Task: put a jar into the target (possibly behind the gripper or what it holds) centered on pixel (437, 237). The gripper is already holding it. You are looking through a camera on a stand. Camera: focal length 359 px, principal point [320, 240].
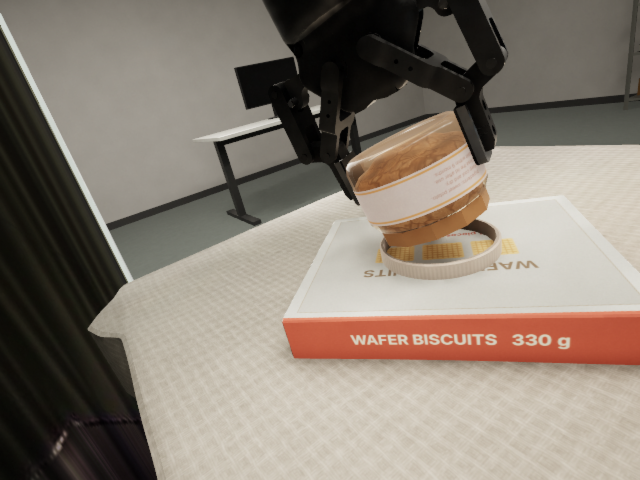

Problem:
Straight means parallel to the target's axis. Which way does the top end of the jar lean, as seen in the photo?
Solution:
Left
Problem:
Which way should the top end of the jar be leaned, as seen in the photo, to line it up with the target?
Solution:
Right
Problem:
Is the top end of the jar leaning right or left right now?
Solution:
Left
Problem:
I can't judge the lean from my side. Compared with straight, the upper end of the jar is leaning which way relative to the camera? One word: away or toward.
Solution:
away
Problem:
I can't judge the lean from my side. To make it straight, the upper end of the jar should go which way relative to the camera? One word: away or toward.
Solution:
toward
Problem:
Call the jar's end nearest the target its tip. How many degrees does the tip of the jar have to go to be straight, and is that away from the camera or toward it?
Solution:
3°, away from the camera
